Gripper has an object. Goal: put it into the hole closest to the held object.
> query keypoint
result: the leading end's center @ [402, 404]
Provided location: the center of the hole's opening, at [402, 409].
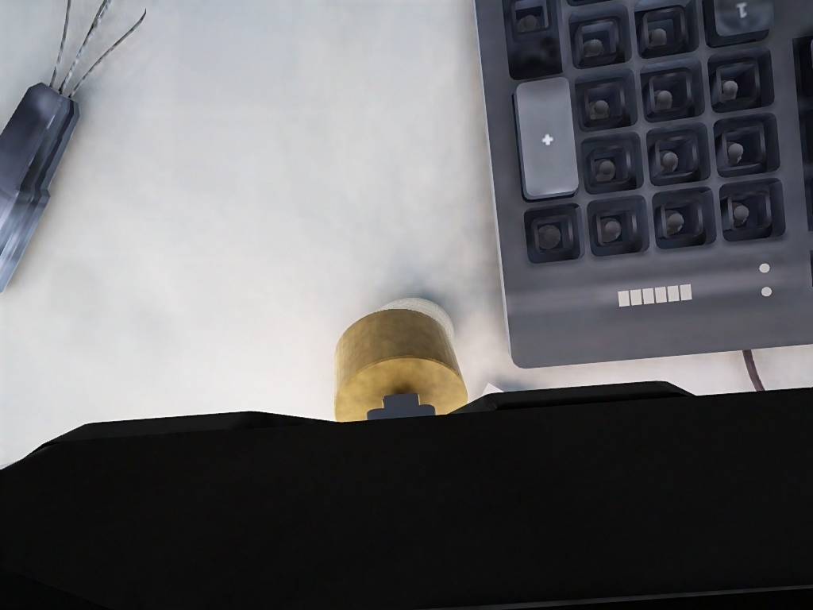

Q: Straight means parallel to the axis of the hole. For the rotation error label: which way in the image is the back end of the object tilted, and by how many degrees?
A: Left, 5°
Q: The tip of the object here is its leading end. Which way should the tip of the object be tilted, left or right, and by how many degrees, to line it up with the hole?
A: Left, 5 degrees
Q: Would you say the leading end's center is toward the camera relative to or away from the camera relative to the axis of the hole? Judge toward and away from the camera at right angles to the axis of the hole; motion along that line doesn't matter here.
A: toward
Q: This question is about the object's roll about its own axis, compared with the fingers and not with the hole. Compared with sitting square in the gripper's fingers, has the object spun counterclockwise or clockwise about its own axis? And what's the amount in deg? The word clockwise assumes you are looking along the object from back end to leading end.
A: counterclockwise, 1°
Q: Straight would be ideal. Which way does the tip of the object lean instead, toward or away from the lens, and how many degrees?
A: Toward the lens, 9°
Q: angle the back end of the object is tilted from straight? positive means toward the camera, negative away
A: -9°
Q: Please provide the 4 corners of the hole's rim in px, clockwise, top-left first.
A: [381, 398], [418, 393], [421, 419], [385, 424]
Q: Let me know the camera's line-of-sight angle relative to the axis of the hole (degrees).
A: 46°
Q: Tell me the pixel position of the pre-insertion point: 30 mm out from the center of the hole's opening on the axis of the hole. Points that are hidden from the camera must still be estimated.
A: [418, 514]
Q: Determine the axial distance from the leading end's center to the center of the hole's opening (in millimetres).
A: 1.7 mm
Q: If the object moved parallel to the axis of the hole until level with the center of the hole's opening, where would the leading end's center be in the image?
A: [401, 399]
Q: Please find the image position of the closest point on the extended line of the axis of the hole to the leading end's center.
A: [402, 414]
